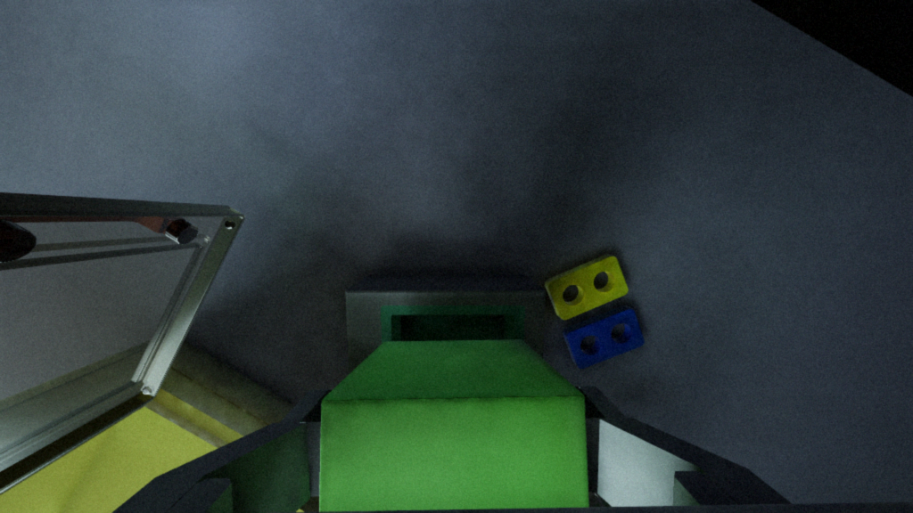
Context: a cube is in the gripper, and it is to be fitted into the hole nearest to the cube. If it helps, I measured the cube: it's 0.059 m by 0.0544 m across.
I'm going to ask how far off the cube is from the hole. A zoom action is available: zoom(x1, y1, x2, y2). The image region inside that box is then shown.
zoom(290, 233, 570, 513)
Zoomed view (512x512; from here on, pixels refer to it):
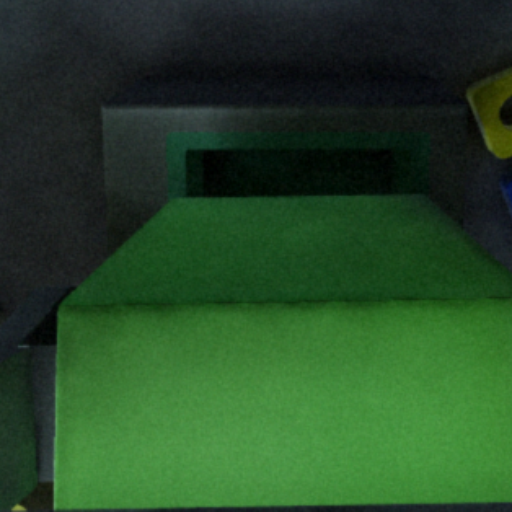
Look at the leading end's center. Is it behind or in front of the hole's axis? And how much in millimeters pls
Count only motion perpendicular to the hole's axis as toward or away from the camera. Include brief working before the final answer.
Leading end at (299, 316), hole at (298, 247)
Gap along the axis ≈ 24.4 mm
Pushed straight in, it lands at (298, 260)
Its miss has a component of 13.1 px away from the viewer
Scale that way ≈ 3.47 px/mm
Offset = 13.1 / 3.47 = 3.8 mm
Answer: behind, 3.8 mm
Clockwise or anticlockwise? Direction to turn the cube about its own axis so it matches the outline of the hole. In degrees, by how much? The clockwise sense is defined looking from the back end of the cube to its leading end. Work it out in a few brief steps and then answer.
Across its leading end, its midline runs from (170, 319) to (428, 314)
Matched to the hole, that would run from (170, 317) to (428, 316)
So it's rolled about 1° anticlockwise
Answer: clockwise, 1°
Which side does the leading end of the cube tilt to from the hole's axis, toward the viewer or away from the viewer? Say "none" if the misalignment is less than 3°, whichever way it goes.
away
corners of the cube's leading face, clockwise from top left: (170, 197), (425, 193), (432, 439), (169, 444)
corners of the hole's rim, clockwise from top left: (185, 149), (411, 148), (405, 341), (189, 343)
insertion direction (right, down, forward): [-0.02, -0.13, 0.99]
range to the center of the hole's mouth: 16.0 cm
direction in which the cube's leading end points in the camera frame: [-0.01, 0.07, 1.00]
